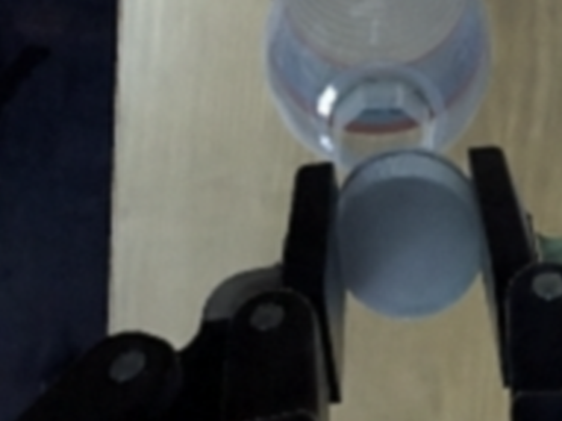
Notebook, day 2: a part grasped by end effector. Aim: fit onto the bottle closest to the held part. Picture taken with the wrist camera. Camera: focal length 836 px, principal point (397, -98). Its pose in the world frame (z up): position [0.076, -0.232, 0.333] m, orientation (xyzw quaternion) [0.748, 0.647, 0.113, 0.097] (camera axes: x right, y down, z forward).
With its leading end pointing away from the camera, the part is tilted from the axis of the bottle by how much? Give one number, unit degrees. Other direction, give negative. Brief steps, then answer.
Leading end at (407, 218)
10 mm back along its center line: (408, 242)
If it were straight, that would be at (410, 253)
The difference has a component of 10.2 px towards the camera
At about 4.56 px/mm, that's 10.2 / 4.56 = 2.2 mm
Its rear end leans asin(2.2 / 10) = 13° that way, so its leading end points away from the camera
Answer: 13
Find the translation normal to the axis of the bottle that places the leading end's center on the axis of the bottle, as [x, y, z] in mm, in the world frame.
[0.3, -4.2, 0.0]
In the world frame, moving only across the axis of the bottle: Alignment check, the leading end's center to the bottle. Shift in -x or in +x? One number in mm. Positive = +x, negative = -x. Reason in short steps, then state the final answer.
Move right ≈ -4.1 mm, along [0.08, 1.00, 0.00]
Move away from the camera ≈ 0.6 mm, along [1.00, -0.08, 0.00]
x: -4.1 × 0.08 + 0.6 × 1.0 = 0.3 mm
Answer: 0.3
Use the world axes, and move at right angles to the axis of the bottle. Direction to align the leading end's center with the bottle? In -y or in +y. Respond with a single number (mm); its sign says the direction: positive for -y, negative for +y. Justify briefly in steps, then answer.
Move right ≈ -4.1 mm, along [0.08, 1.00, 0.00]
Move away from the camera ≈ 0.6 mm, along [1.00, -0.08, 0.00]
y: -4.1 × 1.0 + 0.6 × -0.08 = -4.1 mm
Answer: 4.1
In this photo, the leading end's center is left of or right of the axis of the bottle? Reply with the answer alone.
right
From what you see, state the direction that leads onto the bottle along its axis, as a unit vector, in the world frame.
[0.00, 0.00, -1.00]
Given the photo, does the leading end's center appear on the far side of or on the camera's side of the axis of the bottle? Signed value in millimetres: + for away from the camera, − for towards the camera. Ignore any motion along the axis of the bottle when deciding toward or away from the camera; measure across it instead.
-0.6
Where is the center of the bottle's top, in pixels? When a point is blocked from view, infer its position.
(382, 146)
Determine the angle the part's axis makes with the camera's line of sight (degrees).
25
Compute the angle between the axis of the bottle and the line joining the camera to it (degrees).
33
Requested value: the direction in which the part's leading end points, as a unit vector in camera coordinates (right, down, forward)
[-0.01, -0.07, 1.00]
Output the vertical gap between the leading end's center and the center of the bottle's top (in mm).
26.0
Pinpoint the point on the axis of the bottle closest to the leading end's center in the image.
(386, 222)
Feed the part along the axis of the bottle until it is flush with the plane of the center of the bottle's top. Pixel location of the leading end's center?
(400, 142)
